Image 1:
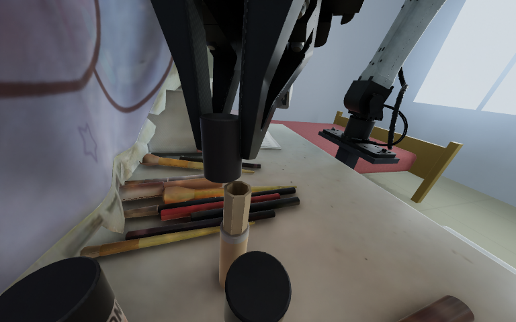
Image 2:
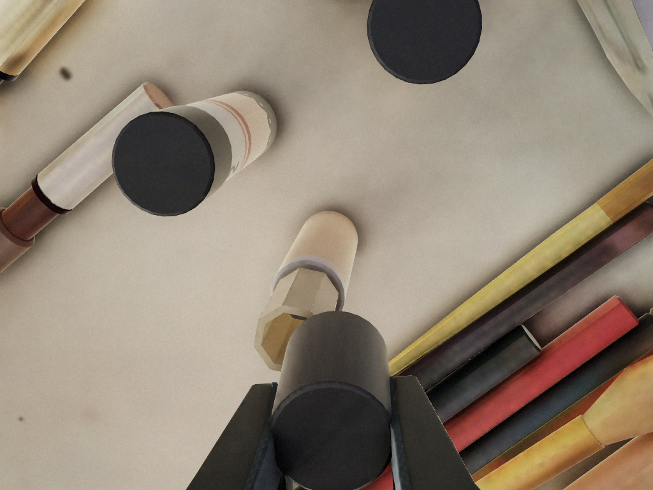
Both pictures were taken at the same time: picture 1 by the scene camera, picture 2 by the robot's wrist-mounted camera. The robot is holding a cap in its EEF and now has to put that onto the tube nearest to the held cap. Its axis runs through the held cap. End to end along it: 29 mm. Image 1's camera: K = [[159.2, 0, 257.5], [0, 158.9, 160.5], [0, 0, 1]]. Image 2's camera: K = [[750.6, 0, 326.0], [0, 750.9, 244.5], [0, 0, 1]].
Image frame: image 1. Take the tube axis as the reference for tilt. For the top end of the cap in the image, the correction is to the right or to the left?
right

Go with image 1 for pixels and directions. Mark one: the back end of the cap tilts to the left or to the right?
left

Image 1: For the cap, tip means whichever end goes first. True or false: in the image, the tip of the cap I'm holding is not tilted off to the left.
True

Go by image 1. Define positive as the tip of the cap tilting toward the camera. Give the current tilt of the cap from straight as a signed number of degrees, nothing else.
3

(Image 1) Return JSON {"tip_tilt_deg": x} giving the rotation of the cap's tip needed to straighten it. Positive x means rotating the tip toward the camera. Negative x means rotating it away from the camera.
{"tip_tilt_deg": -3}

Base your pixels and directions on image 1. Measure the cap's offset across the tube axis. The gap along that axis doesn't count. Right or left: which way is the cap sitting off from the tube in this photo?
left

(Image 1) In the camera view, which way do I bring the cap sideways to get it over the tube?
To the right

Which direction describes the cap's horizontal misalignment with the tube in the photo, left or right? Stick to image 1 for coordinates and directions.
Left

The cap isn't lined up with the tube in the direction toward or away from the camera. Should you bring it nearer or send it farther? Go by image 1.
Nearer

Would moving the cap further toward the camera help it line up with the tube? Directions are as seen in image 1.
Yes

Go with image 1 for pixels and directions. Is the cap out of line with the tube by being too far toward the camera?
No
